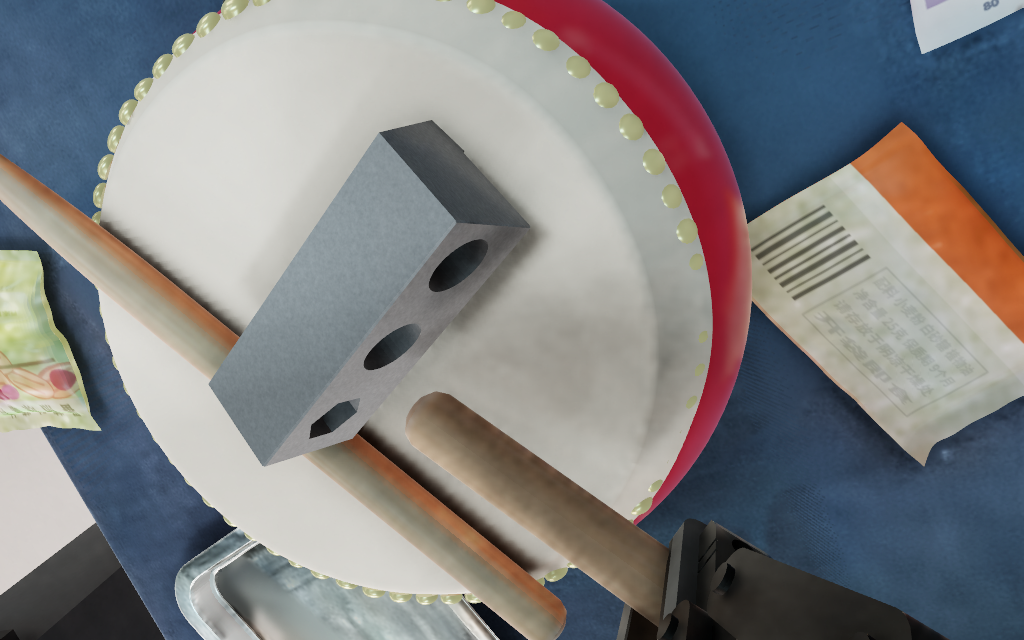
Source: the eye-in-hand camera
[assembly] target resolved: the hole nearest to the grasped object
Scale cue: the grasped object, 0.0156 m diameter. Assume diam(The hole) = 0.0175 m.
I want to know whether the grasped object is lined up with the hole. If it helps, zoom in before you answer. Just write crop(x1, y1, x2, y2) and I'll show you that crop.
crop(190, 240, 590, 640)
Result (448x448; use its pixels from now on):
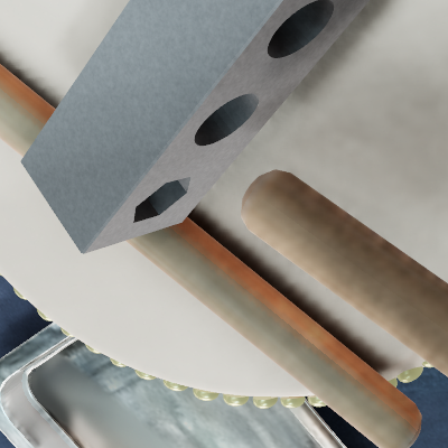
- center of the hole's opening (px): (227, 120)
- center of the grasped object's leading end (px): (253, 189)
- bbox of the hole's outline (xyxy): [194, 93, 259, 145]
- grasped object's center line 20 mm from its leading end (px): (324, 240)
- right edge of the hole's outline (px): (258, 96)
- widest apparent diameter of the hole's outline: 78 px
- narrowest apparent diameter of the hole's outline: 28 px
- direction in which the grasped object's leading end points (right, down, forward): [-0.81, -0.53, 0.23]
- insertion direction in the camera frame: [-0.62, -0.73, 0.29]
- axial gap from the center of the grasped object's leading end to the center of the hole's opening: 16 mm
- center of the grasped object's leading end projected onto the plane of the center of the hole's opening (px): (213, 136)
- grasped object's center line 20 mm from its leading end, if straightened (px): (306, 259)
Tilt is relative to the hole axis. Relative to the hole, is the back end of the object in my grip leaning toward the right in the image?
Yes
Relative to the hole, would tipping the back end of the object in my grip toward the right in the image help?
No
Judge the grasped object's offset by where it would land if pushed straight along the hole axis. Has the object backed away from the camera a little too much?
Yes
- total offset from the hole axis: 6 mm
